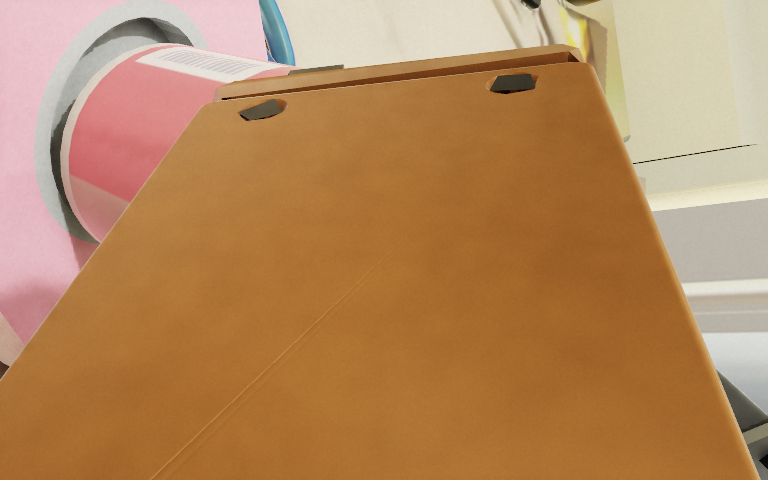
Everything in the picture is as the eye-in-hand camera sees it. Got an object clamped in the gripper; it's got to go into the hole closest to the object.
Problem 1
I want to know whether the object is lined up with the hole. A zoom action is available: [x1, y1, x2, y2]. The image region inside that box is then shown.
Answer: [0, 0, 440, 440]
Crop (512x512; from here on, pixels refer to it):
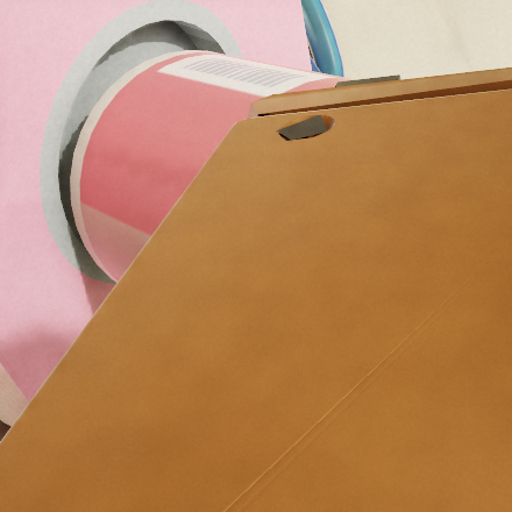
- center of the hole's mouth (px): (160, 147)
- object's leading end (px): (196, 180)
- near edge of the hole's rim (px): (69, 112)
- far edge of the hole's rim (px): (228, 174)
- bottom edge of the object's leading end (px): (153, 298)
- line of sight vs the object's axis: 34 degrees
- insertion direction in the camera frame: [-0.89, -0.34, 0.31]
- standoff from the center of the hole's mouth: 17.1 mm
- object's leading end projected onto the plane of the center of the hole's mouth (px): (154, 164)
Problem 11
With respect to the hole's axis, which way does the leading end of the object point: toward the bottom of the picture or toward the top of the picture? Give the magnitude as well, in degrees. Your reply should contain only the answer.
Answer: 0 degrees
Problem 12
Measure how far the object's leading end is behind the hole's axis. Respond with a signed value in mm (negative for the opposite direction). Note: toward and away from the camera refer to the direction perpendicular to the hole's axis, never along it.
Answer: -0.1
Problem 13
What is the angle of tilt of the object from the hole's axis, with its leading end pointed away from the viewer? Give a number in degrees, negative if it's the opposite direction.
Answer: 20
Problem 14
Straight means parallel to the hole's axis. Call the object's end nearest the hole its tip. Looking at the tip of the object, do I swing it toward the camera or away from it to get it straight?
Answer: Toward
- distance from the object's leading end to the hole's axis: 5.8 mm
